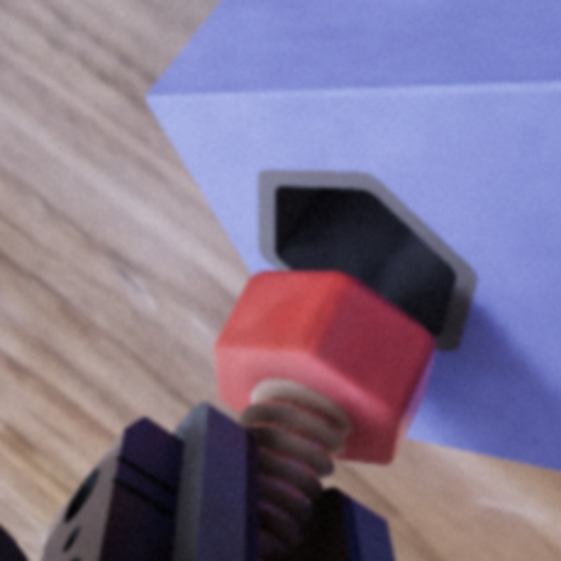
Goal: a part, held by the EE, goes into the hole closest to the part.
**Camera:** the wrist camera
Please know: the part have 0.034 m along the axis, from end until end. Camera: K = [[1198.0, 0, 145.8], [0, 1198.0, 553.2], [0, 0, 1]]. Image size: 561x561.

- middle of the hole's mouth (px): [360, 263]
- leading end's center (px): [345, 323]
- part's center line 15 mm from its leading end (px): [292, 431]
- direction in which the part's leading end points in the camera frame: [0.44, -0.86, 0.26]
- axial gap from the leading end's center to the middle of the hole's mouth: 7.7 mm
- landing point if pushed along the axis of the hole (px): [379, 274]
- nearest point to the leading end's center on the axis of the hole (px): [326, 311]
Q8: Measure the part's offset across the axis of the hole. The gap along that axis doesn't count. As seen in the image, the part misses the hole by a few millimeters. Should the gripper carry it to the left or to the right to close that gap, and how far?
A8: To the left, 2.6 mm
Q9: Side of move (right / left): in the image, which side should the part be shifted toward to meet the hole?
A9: Left
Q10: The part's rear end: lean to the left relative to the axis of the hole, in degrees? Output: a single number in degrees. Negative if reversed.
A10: -8
